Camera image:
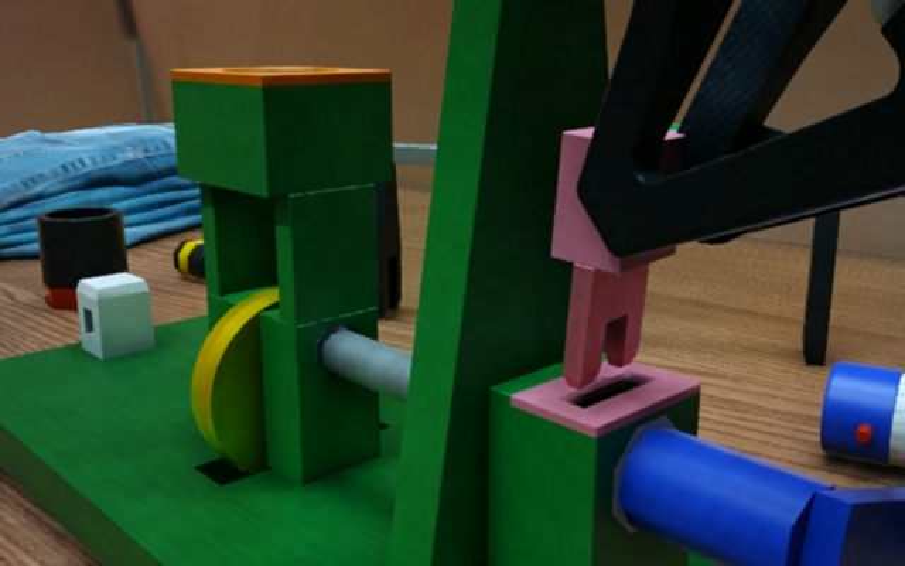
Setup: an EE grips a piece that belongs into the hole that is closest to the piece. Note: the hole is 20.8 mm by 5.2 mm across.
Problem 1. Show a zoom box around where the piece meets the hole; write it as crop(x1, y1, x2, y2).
crop(450, 210, 700, 460)
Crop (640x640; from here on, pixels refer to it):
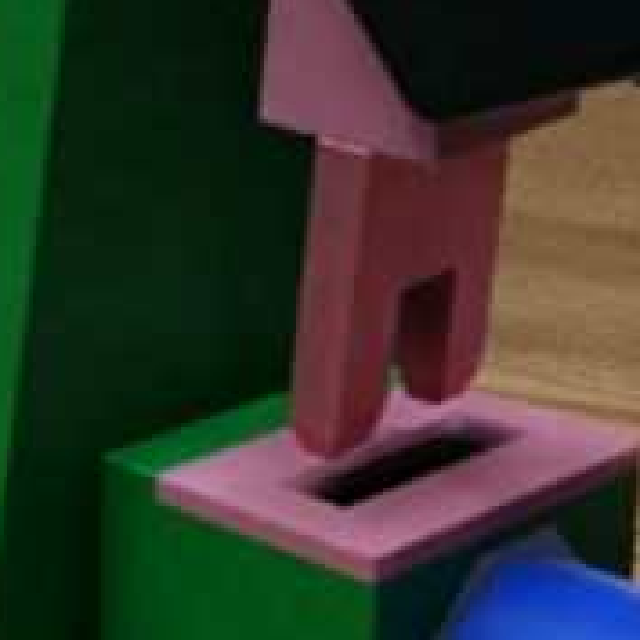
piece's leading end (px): [385, 421]
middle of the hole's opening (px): [406, 457]
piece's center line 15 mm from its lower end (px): [407, 227]
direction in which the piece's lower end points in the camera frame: [-0.06, 0.95, 0.31]
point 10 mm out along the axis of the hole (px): [412, 327]
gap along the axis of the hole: 3.2 mm
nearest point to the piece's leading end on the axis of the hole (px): [408, 416]
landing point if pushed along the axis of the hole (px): [383, 463]
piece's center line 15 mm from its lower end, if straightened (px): [393, 223]

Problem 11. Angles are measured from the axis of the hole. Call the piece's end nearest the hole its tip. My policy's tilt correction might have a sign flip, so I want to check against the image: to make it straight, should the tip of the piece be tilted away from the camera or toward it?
The tip should be tilted toward the camera.

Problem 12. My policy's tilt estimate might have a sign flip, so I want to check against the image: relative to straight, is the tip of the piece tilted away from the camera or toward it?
The tip is tilted away from the camera.

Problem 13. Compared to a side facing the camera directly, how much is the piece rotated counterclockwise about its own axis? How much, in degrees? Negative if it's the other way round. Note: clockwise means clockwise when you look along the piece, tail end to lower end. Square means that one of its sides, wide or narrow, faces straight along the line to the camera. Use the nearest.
-29

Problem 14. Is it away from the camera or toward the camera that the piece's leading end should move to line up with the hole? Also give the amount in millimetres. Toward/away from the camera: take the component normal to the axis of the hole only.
1.5 mm away

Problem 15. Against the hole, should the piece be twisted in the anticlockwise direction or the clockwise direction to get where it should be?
clockwise

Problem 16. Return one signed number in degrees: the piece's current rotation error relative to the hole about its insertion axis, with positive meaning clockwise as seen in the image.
-7
